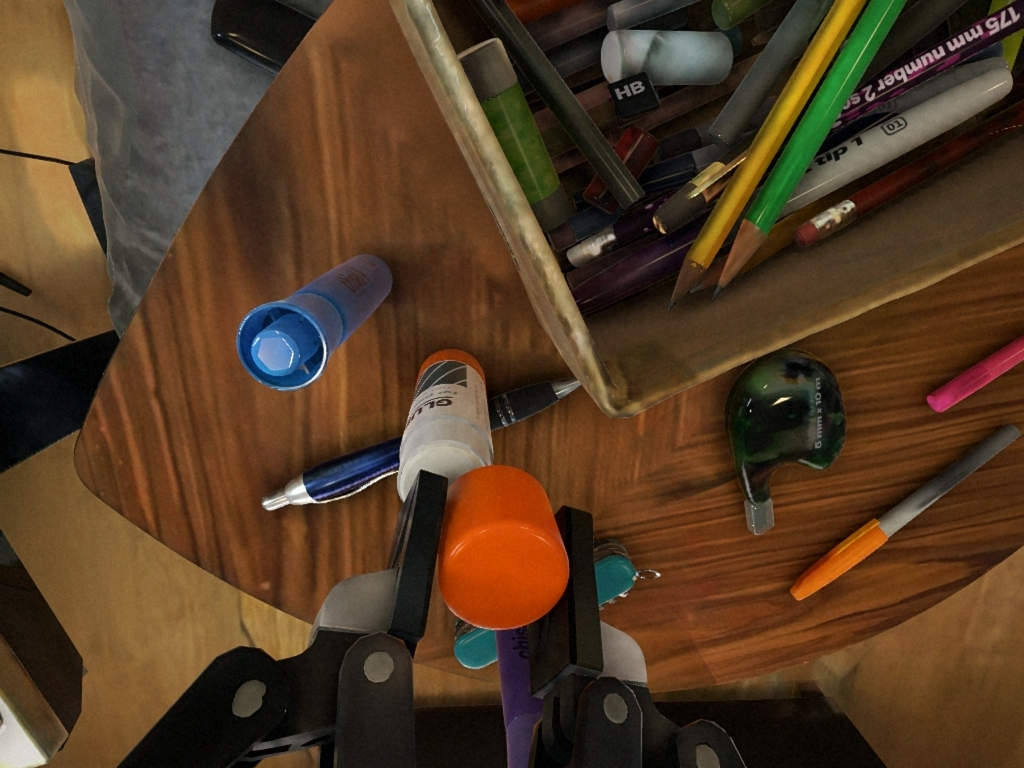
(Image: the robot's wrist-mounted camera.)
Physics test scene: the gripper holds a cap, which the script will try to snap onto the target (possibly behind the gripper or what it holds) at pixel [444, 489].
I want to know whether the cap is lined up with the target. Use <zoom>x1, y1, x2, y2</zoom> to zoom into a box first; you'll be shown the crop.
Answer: <zoom>290, 370, 580, 660</zoom>
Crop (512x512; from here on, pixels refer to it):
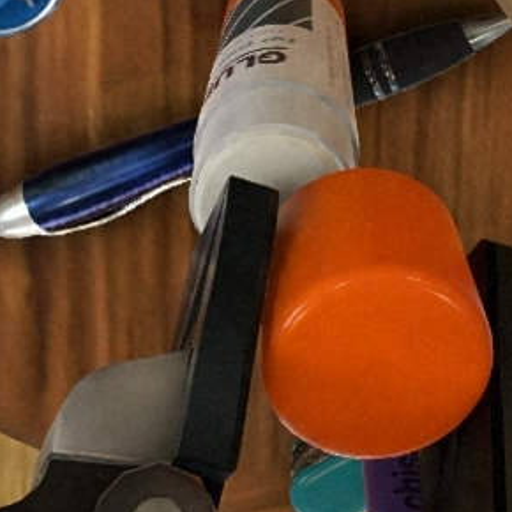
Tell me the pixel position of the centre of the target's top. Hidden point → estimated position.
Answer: (271, 210)
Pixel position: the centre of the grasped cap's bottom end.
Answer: (360, 254)
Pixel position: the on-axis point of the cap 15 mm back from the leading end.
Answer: (374, 320)
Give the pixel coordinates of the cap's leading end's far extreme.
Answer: (362, 338)
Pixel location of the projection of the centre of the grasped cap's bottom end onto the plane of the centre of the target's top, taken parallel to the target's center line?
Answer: (357, 226)
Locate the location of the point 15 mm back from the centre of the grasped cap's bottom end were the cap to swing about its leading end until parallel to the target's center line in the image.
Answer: (368, 315)
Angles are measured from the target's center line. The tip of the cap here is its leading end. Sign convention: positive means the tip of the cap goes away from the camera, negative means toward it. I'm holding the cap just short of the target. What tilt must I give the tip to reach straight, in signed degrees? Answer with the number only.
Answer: 3
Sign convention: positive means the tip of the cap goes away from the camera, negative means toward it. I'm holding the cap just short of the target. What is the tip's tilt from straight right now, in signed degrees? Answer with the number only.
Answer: -3
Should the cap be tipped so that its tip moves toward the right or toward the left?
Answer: Its tip should move toward the right.
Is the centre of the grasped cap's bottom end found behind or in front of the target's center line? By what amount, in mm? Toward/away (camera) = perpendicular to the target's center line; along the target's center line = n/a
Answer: Behind, 3.3 mm
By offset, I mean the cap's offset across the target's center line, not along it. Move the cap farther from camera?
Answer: No
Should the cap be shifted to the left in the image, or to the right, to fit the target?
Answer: It should be shifted to the left.
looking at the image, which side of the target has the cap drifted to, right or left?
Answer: right
